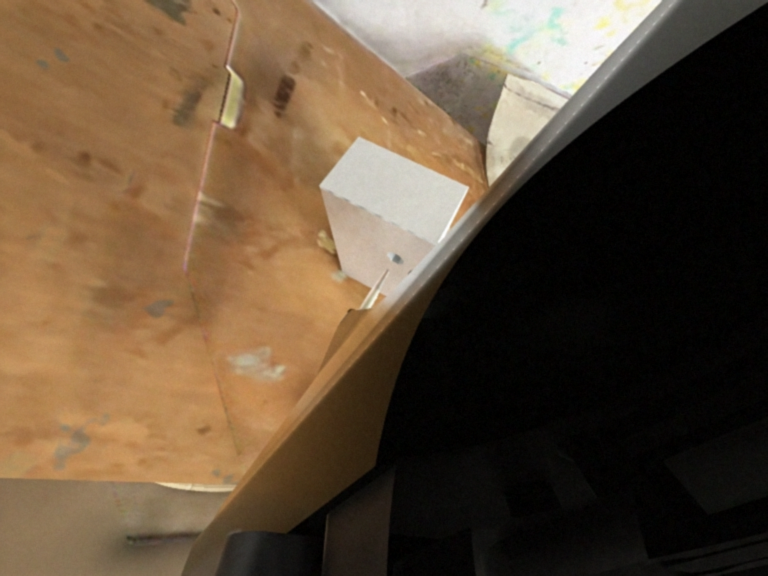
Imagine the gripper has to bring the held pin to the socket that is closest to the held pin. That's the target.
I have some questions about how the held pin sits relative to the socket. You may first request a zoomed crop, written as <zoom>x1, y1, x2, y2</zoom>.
<zoom>340, 240, 440, 340</zoom>
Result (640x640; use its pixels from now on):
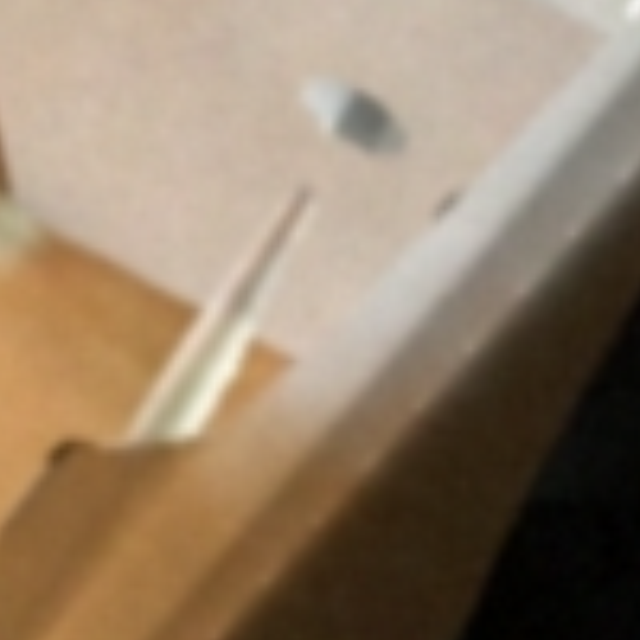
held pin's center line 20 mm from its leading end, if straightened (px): (175, 409)
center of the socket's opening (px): (354, 118)
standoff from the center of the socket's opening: 7 mm
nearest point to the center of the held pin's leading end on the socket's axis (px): (308, 194)
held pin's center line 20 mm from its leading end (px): (178, 406)
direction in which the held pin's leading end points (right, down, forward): [0.47, -0.81, 0.36]
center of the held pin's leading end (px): (309, 186)
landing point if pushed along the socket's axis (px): (356, 108)
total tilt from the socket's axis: 3°
